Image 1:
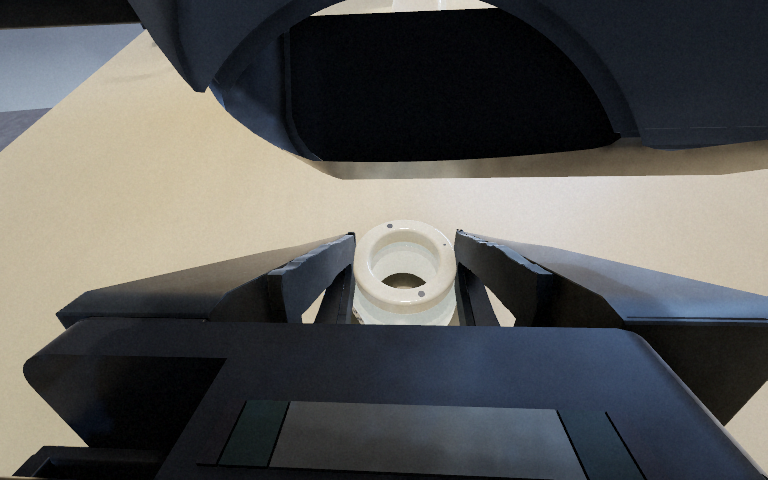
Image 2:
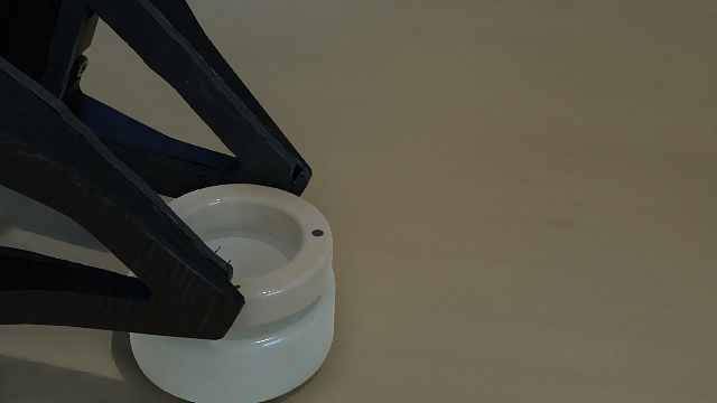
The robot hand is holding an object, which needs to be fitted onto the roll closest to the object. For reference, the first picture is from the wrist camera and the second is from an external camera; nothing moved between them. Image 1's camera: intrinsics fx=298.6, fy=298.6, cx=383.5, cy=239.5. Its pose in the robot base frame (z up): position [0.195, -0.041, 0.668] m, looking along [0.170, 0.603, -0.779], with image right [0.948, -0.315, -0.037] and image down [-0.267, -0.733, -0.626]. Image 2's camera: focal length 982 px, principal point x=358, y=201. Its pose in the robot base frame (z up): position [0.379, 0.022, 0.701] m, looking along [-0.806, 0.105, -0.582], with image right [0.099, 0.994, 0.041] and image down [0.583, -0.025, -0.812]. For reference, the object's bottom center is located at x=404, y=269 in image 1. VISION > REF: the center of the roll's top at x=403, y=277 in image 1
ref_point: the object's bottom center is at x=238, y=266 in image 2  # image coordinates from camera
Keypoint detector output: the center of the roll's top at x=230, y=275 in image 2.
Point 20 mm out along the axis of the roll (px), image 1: x=404, y=246
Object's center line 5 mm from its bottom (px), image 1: x=404, y=261
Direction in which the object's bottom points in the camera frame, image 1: [0.05, 0.63, 0.78]
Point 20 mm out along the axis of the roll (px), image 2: x=227, y=197
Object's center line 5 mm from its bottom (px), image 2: x=237, y=247
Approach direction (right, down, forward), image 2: [-0.04, 0.81, 0.58]
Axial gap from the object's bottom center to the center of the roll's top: 3 mm
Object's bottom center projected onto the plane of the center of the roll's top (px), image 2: x=238, y=277
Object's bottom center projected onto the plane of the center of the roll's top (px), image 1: x=404, y=273
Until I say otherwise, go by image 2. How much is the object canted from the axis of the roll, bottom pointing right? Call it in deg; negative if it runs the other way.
0
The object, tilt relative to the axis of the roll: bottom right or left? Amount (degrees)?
0°
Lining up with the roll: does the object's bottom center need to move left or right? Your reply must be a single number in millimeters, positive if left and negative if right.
2
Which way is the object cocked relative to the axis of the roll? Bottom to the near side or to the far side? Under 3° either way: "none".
none
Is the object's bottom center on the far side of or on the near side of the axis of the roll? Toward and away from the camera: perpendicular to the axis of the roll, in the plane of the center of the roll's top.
Near side
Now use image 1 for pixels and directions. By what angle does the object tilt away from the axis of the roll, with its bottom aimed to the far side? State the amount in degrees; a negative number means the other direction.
0
